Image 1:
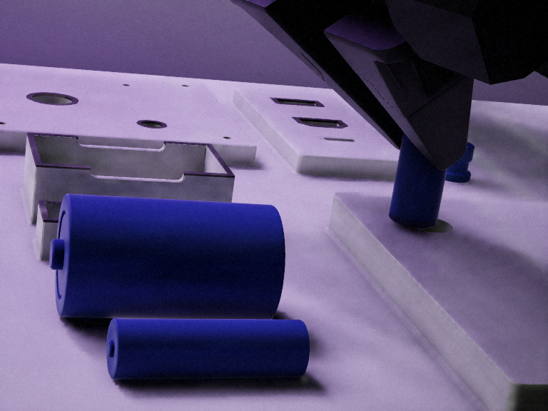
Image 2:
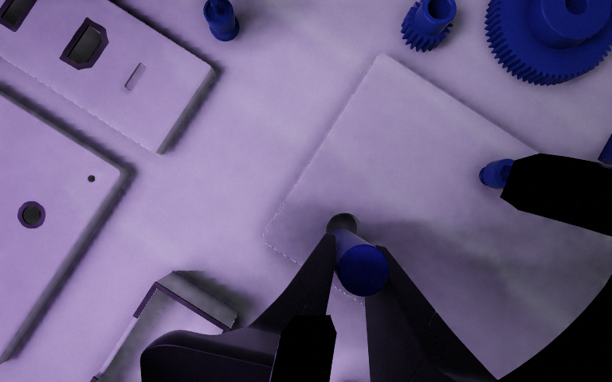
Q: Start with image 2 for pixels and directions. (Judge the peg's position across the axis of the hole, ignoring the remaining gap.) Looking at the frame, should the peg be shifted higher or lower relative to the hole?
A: Higher
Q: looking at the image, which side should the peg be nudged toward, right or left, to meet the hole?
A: right
